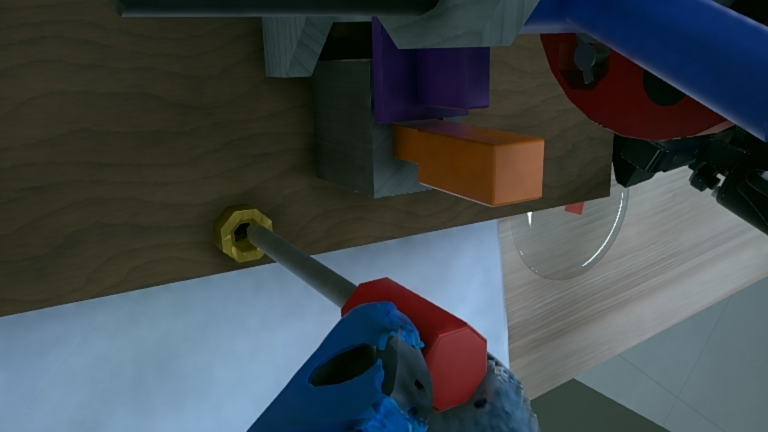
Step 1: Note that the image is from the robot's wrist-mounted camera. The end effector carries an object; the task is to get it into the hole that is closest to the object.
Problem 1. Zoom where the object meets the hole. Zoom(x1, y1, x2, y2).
zoom(200, 170, 300, 270)
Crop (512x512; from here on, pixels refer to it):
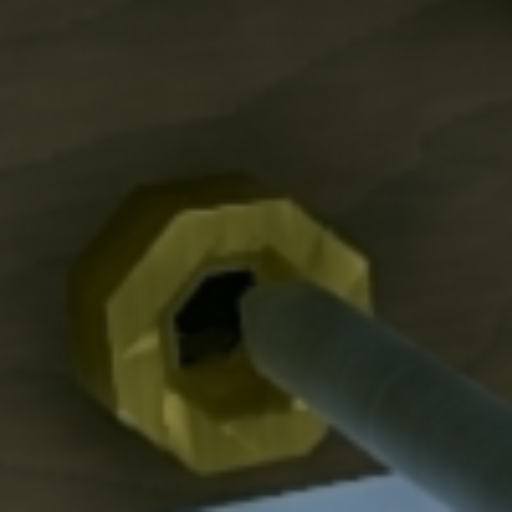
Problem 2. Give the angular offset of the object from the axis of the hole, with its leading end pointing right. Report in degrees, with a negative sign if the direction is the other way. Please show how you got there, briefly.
Leading end at (255, 303)
30 mm back along its center line: (453, 440)
If it were straight, that would be at (452, 434)
The difference has a component of 1.6 px right
At about 18.72 px/mm, that's 1.6 / 18.72 = 0.1 mm
Its back end leans asin(0.1 / 30) = 0° that way
Final answer: 0
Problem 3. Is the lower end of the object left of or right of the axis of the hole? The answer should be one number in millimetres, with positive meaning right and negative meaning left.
0.4
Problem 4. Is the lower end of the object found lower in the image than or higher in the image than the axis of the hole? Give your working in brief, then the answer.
Leading end at (255, 303), hole at (244, 336)
Gap along the axis ≈ 1.1 mm
Pushed straight in, it lands at (248, 299)
Its miss has a component of 35.8 px up in the image
Scale that way ≈ 16.54 px/mm
Offset = 35.8 / 16.54 = 2.2 mm
Final answer: Higher
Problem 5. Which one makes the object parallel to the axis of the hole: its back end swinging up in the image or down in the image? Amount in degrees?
1° up
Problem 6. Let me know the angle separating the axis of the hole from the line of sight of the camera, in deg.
23
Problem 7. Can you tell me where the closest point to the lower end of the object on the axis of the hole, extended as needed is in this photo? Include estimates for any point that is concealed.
(250, 340)
